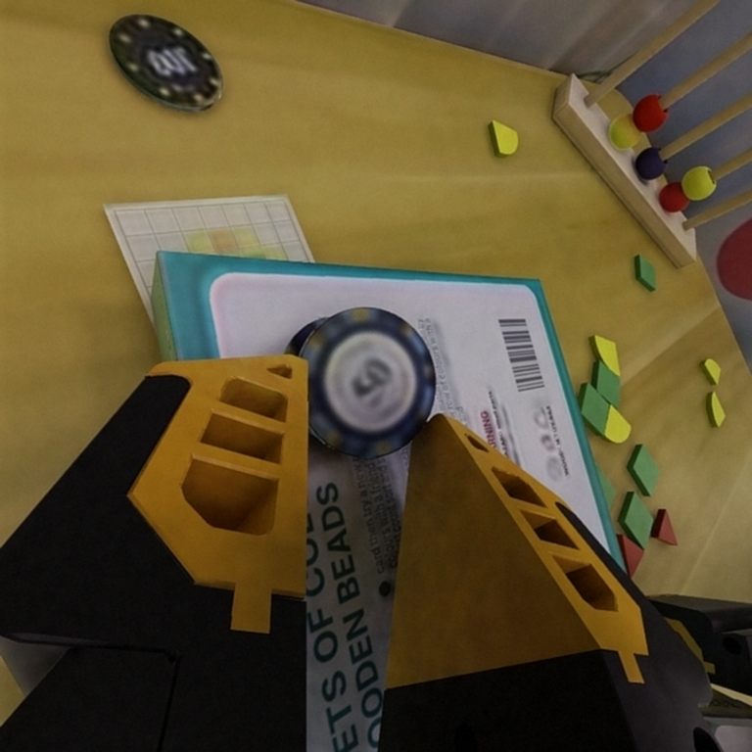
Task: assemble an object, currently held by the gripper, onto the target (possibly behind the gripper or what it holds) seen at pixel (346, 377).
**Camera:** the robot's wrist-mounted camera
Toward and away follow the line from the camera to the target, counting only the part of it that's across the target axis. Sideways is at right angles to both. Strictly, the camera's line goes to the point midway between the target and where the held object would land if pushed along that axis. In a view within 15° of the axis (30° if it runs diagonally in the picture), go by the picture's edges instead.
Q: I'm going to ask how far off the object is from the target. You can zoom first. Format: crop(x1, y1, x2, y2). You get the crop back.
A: crop(200, 240, 470, 510)
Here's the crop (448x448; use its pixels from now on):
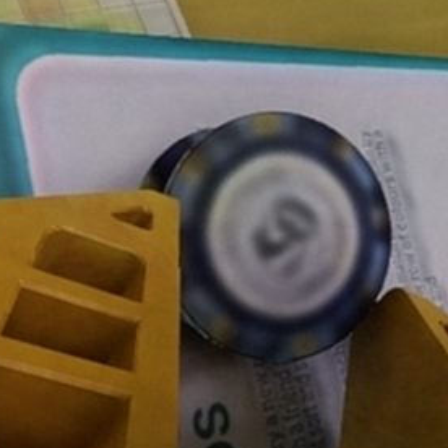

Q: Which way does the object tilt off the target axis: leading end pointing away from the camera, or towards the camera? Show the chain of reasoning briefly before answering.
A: Leading end at (278, 236)
10 mm back along its center line: (303, 233)
If it were straight, that would be at (311, 221)
The difference has a component of 11.6 px towards the camera
At about 5.37 px/mm, that's 11.6 / 5.37 = 2.2 mm
Its back end leans asin(2.2 / 10) = 13° that way, so its leading end points away from the camera
Final answer: Away

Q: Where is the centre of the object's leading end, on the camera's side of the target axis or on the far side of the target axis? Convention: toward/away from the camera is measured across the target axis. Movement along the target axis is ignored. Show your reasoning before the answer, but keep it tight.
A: Leading end at (278, 236), target at (243, 228)
Gap along the axis ≈ 14.6 mm
Pushed straight on, it lands at (237, 253)
Its miss has a component of 15.9 px towards the camera
Scale that way ≈ 4.72 px/mm
Offset = 15.9 / 4.72 = 3.4 mm
Final answer: Camera's side

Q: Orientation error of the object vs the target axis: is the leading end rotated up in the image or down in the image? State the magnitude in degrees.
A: Up, 6°

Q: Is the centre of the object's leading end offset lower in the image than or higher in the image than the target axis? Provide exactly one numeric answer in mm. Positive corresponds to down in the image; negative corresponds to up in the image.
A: 3.7

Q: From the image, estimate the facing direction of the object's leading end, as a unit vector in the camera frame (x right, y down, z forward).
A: [-0.39, 0.05, 0.92]

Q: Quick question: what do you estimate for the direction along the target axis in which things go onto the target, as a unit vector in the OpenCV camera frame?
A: [-0.52, 0.23, 0.82]

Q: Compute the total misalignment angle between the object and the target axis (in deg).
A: 14°
